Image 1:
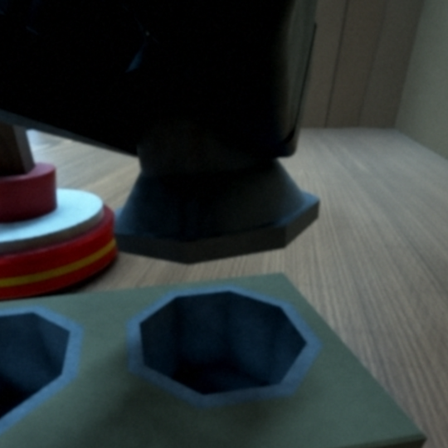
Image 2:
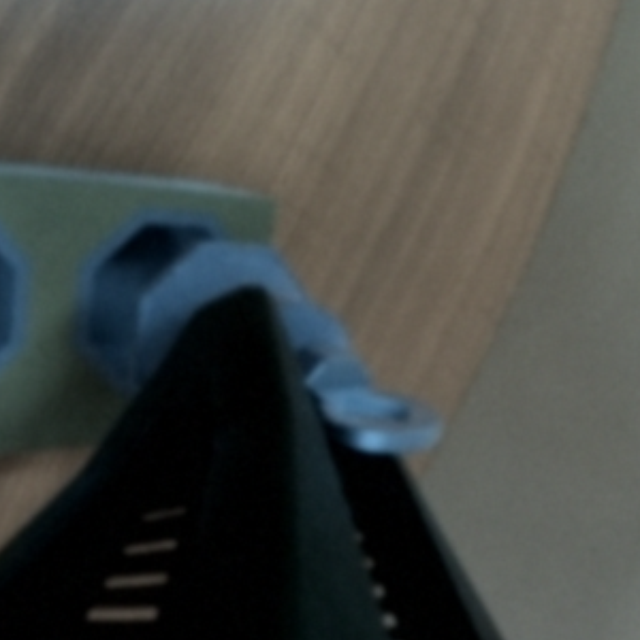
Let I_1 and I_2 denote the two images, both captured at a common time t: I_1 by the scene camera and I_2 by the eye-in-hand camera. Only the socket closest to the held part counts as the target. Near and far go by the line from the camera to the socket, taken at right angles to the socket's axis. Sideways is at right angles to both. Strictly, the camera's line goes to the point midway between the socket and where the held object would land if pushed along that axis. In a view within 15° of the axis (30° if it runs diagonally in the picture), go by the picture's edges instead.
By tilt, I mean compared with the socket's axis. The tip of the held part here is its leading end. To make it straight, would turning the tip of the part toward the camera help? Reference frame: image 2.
Yes

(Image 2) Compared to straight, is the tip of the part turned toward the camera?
No

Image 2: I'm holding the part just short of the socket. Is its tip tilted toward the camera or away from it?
Away from the camera.

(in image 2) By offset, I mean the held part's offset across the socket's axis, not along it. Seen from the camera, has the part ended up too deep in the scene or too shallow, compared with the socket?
Too shallow

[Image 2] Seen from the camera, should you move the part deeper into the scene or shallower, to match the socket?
Deeper

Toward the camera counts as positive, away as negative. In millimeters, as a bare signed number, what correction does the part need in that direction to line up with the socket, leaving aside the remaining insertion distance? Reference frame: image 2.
-2.3
